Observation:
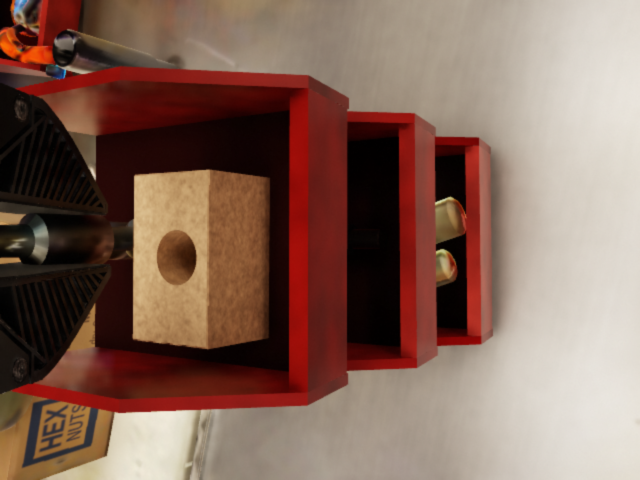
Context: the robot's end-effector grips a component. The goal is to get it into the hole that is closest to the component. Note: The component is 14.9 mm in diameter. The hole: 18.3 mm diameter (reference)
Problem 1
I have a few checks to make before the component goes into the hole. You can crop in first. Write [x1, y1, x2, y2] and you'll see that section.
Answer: [10, 120, 310, 420]
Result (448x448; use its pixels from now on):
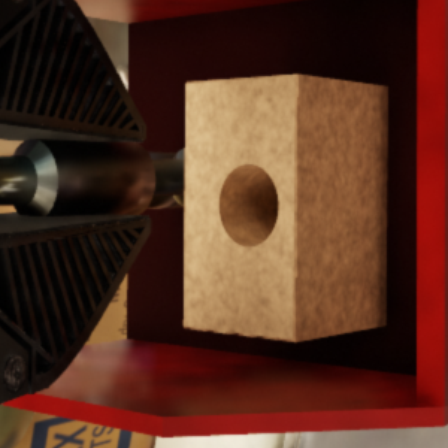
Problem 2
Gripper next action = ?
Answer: Shift the component 5.7 mm down in the image and 2.6 mm towards the camera. Then push it straight in.
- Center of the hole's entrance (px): (248, 205)
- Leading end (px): (130, 179)
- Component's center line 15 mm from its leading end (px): (64, 180)
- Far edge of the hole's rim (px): (219, 205)
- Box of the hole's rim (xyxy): [219, 164, 278, 247]
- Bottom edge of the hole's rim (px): (248, 247)
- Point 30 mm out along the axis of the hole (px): (137, 207)
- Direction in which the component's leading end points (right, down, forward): [0.54, -0.01, 0.84]
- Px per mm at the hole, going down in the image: 4.5
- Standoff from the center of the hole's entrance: 29.7 mm
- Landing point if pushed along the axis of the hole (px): (239, 180)
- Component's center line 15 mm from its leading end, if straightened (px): (64, 178)
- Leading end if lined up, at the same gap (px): (138, 207)
